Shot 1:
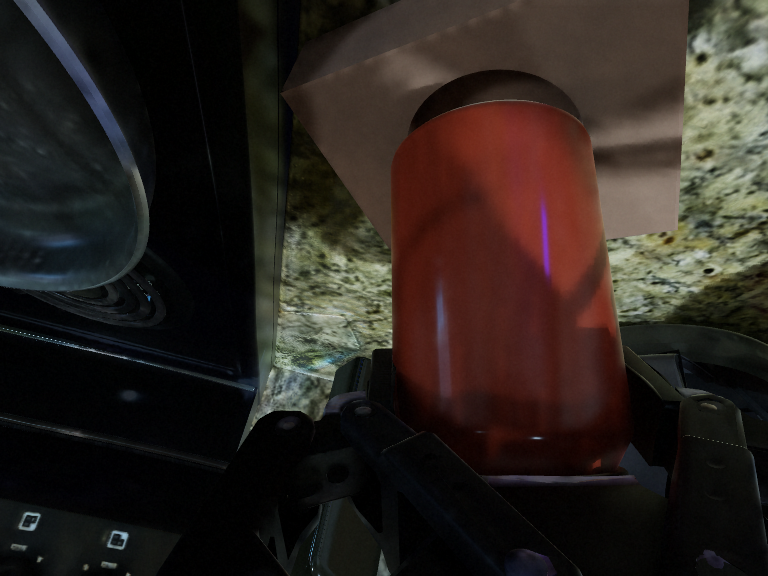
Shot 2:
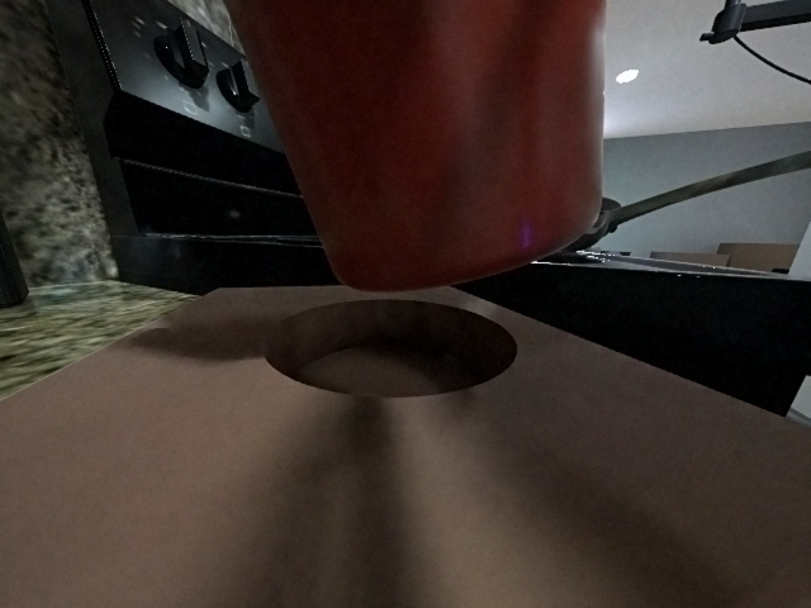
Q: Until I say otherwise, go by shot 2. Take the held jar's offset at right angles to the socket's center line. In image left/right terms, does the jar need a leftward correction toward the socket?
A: Yes
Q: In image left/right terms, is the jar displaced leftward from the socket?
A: No
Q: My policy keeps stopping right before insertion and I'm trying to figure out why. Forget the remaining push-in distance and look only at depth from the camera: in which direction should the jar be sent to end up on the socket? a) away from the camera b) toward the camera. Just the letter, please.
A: b
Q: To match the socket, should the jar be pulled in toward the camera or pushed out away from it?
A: Pulled in
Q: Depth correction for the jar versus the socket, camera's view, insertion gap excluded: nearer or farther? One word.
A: nearer
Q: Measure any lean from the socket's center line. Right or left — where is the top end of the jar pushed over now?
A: It is pushed over to the left.
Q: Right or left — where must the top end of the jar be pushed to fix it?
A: It must be pushed to the right.
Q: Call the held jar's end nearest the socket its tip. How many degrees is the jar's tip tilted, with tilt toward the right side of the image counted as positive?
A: 17.1°
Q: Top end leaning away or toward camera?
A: toward
